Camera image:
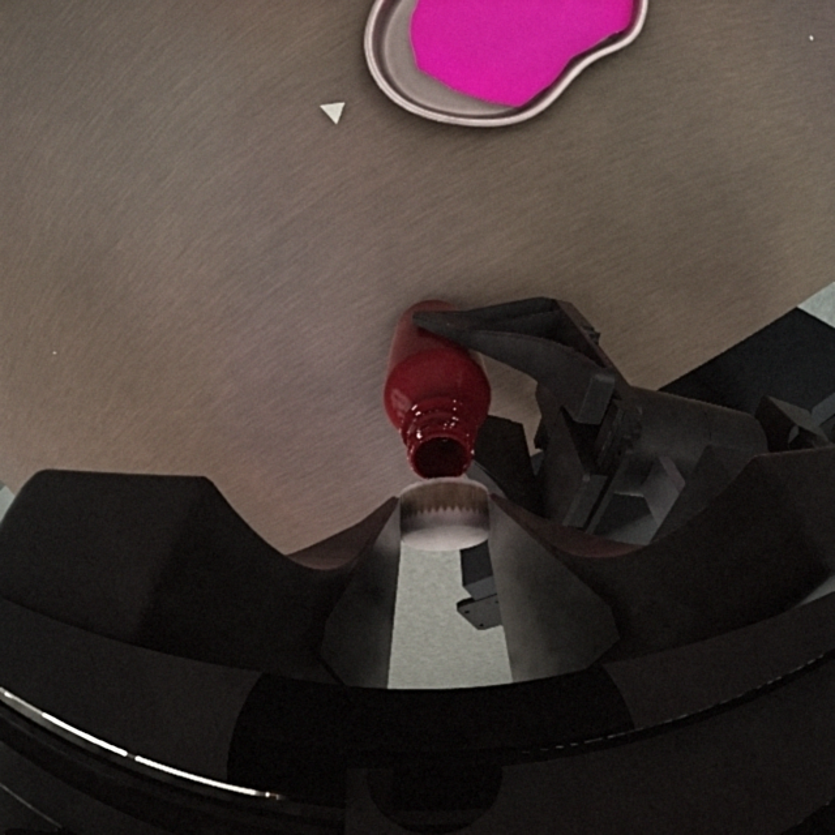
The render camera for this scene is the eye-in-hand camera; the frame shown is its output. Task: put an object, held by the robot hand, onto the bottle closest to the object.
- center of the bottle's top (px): (441, 459)
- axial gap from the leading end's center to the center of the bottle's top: 0.0273 m
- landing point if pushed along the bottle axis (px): (440, 448)
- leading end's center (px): (443, 496)
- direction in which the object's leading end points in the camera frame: [-0.03, -0.83, 0.56]
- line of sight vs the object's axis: 67°
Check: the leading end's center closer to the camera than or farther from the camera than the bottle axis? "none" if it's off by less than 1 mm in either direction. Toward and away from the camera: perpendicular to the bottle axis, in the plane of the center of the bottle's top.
closer
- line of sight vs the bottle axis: 37°
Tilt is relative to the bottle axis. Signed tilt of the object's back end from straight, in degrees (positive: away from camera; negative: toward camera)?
+24°
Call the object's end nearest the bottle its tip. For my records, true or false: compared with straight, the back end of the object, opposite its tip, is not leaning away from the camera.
False
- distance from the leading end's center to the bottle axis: 0.0052 m
